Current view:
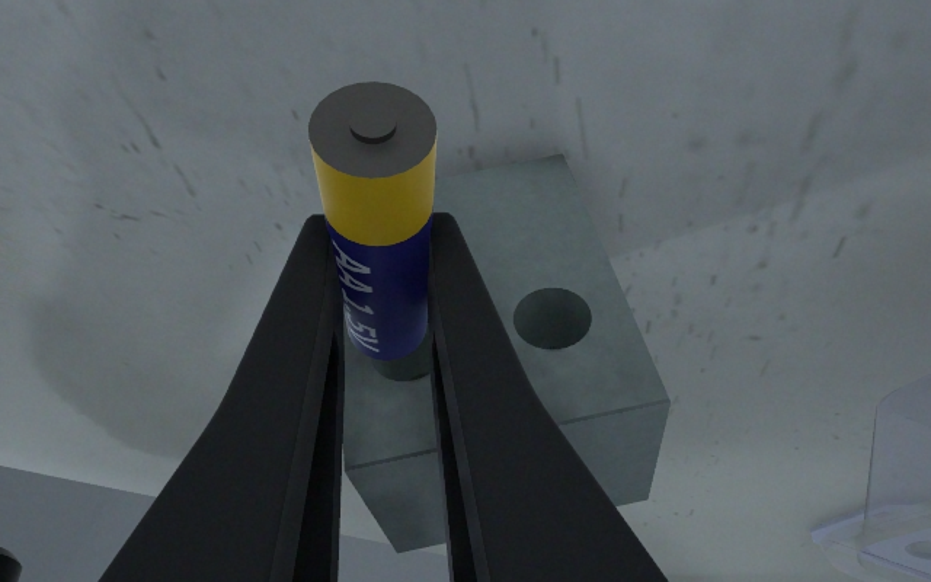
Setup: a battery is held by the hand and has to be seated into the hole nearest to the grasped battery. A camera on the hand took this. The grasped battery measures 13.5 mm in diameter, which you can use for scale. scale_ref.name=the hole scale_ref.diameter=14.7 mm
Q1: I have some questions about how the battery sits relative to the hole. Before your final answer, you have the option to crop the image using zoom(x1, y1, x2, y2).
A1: zoom(170, 0, 620, 450)
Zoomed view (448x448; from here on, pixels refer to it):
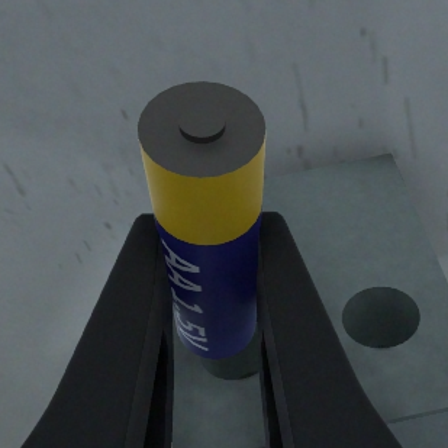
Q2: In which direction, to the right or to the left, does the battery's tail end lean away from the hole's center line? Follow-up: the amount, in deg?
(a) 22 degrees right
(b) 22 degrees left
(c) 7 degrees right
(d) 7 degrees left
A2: c
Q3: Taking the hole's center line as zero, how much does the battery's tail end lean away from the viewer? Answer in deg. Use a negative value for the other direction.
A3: -15
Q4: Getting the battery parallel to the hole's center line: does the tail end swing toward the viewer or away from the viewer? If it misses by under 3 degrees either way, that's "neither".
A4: away
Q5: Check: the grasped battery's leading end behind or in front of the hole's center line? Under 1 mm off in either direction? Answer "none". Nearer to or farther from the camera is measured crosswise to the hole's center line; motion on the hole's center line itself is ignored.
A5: in front
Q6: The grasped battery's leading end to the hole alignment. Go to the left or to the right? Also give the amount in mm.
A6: 2.2 mm right
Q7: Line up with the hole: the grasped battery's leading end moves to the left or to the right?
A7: right
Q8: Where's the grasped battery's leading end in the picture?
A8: [216, 323]
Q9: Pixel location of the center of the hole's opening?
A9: [237, 346]
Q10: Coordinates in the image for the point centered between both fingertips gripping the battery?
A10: [211, 235]
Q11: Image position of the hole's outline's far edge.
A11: [227, 318]
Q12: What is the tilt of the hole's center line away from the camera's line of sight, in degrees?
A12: 37
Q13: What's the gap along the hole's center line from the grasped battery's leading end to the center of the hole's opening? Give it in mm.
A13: 10.4 mm
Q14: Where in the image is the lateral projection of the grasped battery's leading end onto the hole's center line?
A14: [226, 312]
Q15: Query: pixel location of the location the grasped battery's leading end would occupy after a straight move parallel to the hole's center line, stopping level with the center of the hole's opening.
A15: [228, 356]
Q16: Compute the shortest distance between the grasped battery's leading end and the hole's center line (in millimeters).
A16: 2.7
